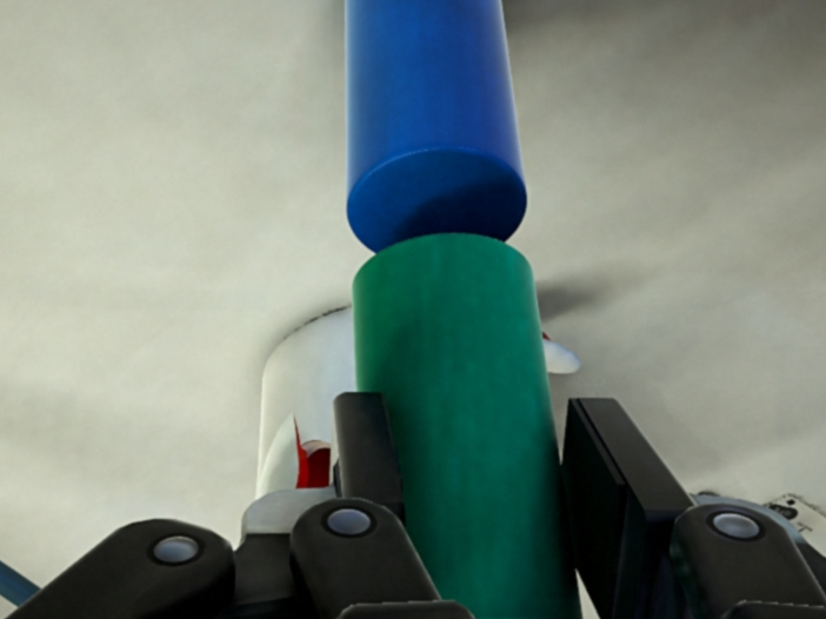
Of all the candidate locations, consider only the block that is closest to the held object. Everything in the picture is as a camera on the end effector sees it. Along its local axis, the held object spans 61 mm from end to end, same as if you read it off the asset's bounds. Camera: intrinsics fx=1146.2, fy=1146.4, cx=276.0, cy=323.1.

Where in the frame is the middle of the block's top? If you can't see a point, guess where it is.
[436, 212]

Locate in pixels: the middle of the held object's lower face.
[441, 283]

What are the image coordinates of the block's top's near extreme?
[431, 148]

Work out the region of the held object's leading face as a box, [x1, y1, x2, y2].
[351, 230, 532, 329]

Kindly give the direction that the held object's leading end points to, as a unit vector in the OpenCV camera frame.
[-0.01, -0.86, 0.51]

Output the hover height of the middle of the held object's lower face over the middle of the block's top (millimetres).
10

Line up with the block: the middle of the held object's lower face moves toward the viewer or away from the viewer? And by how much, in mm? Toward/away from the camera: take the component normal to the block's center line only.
6 mm toward

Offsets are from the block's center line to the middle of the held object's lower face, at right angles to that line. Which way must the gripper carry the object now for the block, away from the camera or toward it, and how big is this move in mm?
Toward the camera, 6 mm.

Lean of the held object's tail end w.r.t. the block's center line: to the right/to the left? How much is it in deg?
1° right

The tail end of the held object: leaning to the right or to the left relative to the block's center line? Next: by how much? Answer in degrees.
1° right

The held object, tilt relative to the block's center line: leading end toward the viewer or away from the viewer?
toward

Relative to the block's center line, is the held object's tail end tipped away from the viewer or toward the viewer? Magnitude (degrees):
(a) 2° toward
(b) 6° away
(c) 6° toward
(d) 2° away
b
